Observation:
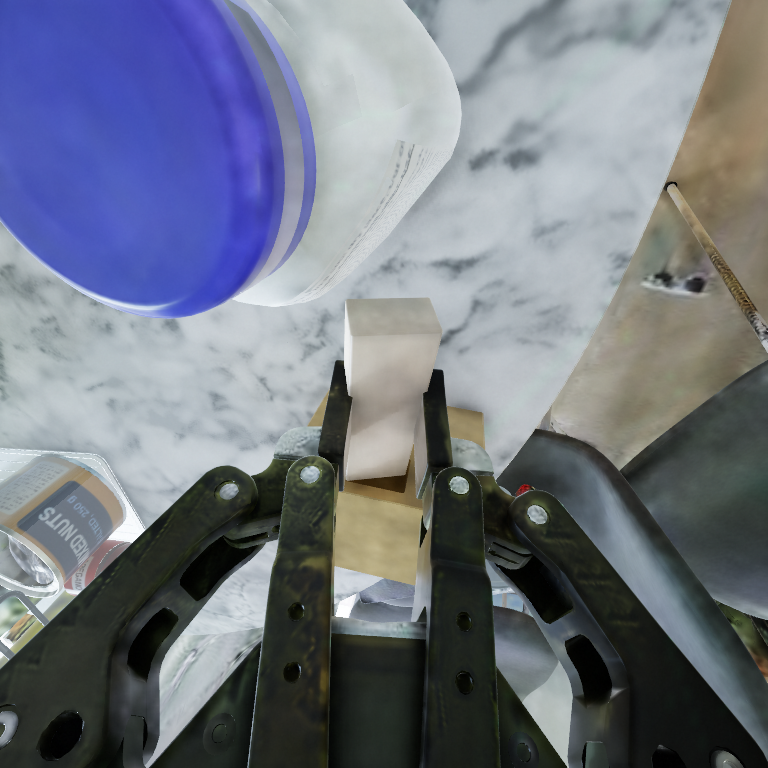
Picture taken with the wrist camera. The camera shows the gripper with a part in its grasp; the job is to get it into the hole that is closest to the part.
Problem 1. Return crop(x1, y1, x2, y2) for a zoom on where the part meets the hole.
crop(260, 240, 550, 530)
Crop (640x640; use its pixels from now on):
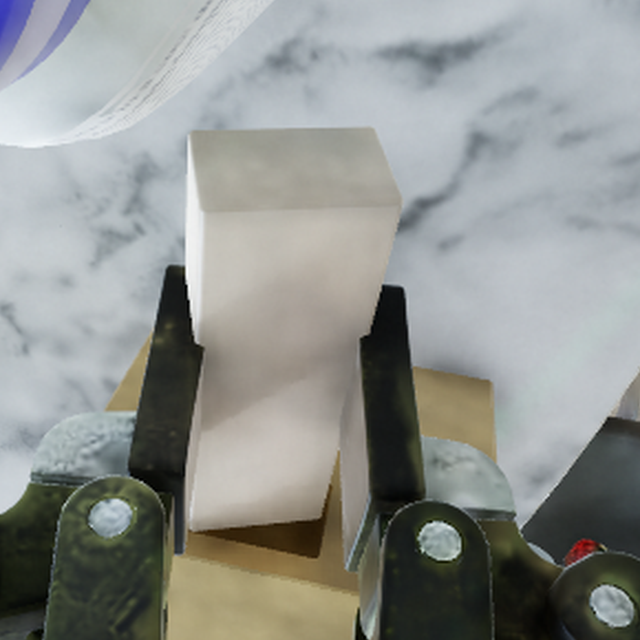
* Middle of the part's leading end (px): [250, 491]
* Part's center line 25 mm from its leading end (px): [260, 413]
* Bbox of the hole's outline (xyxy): [159, 454, 333, 559]
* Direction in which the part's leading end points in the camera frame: [-0.09, 0.67, 0.74]
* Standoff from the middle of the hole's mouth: 0.004 m
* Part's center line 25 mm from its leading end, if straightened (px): [262, 384]
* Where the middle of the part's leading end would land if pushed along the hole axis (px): [248, 506]

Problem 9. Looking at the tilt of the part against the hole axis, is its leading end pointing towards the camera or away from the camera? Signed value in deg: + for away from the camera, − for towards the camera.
16

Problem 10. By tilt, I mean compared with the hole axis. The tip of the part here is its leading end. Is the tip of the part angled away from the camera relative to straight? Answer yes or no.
yes

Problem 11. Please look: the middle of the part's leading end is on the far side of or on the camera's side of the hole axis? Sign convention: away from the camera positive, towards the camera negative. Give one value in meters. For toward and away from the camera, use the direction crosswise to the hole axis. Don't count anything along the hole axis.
-0.001

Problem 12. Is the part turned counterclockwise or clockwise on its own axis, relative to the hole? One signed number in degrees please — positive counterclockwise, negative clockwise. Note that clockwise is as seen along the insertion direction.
21

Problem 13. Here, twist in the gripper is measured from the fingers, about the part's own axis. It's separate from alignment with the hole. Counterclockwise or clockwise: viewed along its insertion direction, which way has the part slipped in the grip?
It has slipped counterclockwise in the grip.

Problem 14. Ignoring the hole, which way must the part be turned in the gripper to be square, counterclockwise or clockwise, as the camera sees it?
It must be turned clockwise in the gripper.

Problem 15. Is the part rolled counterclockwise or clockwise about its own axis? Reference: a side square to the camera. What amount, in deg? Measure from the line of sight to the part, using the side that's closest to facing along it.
15° counterclockwise
